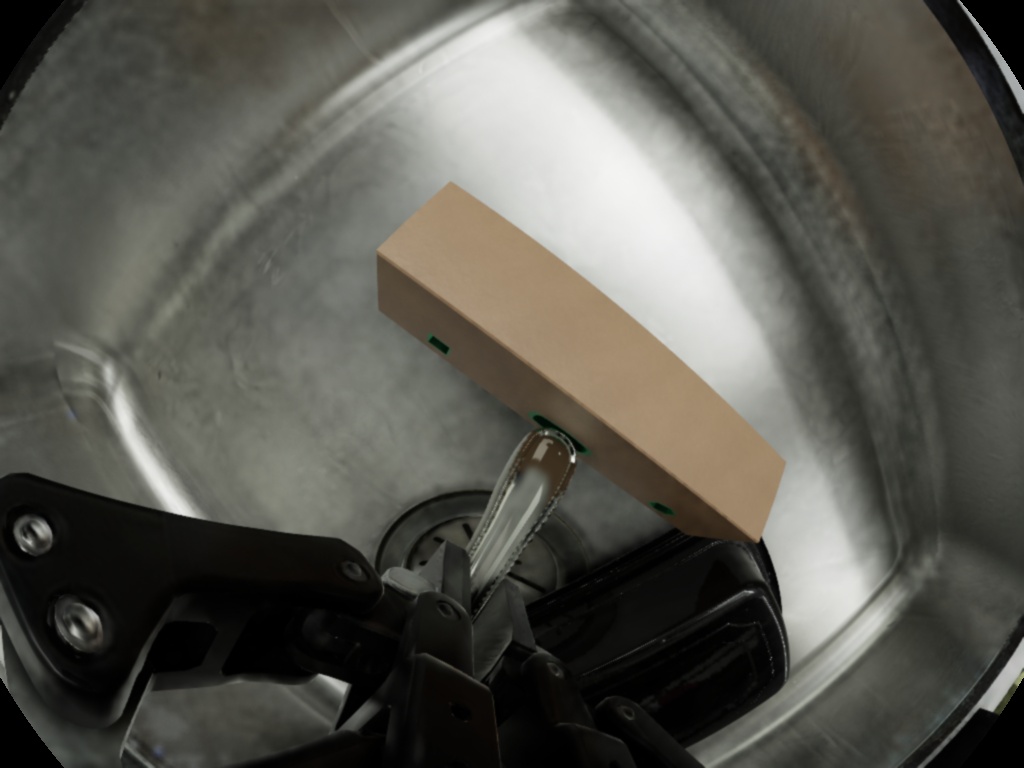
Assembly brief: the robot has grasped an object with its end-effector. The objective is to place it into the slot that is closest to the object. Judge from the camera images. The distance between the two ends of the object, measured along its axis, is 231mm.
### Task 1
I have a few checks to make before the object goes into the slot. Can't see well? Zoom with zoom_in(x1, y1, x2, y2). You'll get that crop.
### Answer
zoom_in(390, 380, 630, 620)
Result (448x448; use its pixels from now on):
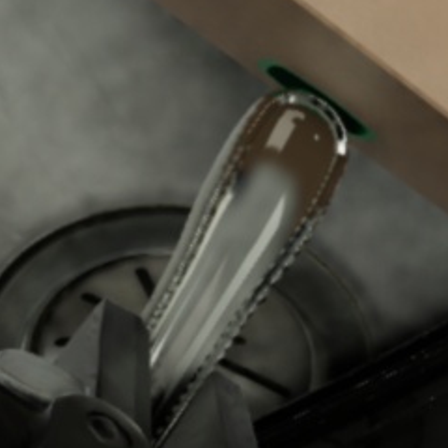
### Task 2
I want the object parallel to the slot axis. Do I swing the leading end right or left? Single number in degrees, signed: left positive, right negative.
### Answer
-2
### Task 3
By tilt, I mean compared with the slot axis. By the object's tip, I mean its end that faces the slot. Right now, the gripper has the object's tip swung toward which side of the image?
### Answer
Left
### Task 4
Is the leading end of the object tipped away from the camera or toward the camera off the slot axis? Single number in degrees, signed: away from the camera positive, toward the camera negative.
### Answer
13
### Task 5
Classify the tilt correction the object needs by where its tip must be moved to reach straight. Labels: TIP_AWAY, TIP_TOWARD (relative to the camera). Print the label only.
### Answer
TIP_TOWARD
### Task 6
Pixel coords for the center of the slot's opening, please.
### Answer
(317, 101)
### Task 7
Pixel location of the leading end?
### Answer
(317, 104)
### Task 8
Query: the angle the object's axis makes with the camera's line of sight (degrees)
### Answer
59°
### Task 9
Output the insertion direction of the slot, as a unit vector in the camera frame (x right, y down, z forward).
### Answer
[0.53, -0.78, 0.34]
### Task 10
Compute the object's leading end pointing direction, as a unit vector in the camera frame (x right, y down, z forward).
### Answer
[0.48, -0.68, 0.55]
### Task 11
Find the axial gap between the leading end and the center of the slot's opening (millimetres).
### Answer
1 mm
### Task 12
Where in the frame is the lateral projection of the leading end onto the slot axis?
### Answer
(316, 104)
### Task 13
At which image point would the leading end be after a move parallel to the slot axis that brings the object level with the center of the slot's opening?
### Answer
(319, 101)
